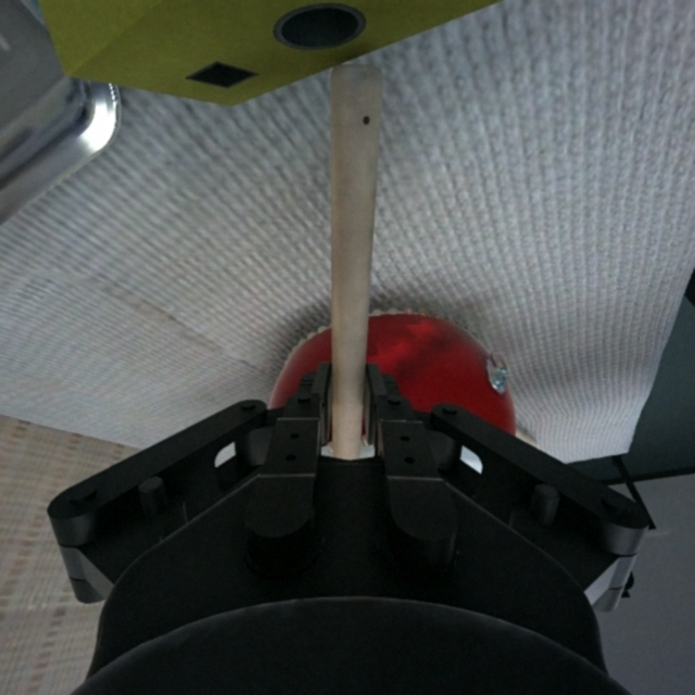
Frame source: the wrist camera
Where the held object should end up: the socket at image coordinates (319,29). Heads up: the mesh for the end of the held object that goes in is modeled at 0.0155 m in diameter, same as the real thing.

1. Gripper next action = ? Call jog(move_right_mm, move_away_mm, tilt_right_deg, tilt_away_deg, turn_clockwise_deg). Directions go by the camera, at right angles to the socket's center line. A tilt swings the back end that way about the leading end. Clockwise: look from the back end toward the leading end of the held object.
jog(-8.8, -15.7, 7, -10, 0)
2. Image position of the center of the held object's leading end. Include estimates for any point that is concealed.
[356, 66]
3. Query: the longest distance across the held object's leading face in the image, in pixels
52 px
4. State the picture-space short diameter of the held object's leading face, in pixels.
8 px
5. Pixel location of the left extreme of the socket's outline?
[281, 34]
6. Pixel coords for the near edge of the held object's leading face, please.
[357, 61]
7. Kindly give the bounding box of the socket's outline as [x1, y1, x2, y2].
[281, 8, 358, 46]
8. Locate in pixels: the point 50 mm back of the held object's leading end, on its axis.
[352, 241]
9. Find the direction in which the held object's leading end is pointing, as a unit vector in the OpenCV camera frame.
[0.02, -0.83, -0.55]
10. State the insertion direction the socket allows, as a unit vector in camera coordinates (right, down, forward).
[-0.10, -0.91, -0.40]
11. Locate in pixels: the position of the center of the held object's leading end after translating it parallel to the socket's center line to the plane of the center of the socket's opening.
[355, 51]
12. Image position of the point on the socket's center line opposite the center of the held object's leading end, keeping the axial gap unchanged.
[321, 47]
